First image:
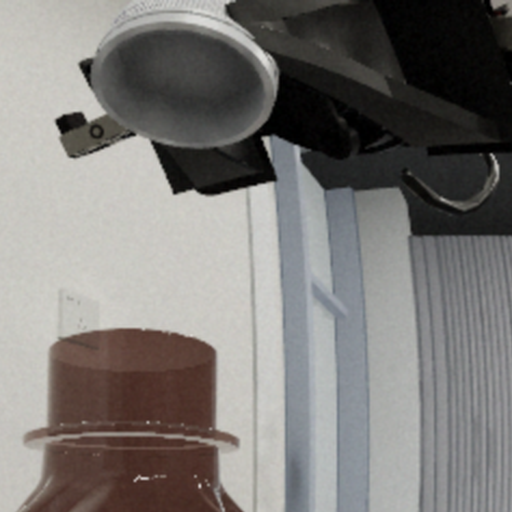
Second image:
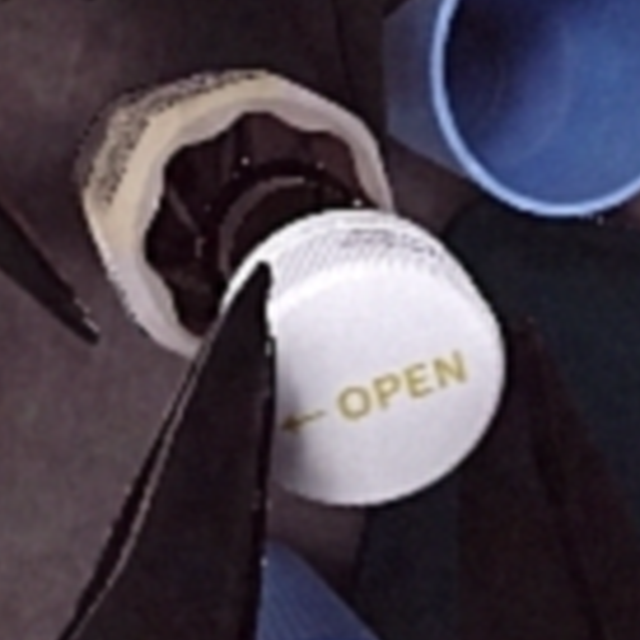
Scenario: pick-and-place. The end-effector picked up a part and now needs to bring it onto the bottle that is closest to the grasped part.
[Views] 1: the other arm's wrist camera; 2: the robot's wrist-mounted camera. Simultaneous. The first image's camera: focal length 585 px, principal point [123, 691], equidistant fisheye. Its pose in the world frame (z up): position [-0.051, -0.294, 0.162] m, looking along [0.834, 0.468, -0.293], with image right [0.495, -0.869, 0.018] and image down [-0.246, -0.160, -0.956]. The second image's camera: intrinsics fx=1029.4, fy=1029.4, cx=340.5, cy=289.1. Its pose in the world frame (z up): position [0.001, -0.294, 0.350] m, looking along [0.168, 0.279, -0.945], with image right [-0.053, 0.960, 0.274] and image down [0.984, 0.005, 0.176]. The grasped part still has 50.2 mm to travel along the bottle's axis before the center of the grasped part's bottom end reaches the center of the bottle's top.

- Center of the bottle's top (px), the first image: [132, 352]
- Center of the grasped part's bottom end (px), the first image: [181, 90]
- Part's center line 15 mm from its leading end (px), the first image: [194, 48]
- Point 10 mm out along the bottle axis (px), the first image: [134, 291]
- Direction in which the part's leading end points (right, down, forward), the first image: [-0.20, 0.97, 0.11]
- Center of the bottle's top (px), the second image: [303, 257]
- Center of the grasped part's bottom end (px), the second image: [345, 328]
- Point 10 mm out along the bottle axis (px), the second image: [319, 267]
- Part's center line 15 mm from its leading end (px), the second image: [372, 392]
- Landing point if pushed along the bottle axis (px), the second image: [260, 263]
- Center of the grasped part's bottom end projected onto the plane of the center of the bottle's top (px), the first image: [182, 349]
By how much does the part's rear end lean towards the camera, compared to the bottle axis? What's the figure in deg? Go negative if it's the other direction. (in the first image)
-11
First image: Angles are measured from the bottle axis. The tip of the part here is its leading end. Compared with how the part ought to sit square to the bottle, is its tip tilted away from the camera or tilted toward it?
Toward it
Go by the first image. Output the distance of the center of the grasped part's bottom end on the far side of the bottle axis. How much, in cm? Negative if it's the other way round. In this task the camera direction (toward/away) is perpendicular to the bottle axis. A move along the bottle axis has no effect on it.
-0.23
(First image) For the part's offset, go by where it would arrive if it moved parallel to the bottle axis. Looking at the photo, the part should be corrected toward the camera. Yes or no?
No
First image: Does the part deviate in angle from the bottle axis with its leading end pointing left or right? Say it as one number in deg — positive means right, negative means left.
-10
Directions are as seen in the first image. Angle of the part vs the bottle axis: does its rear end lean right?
Yes
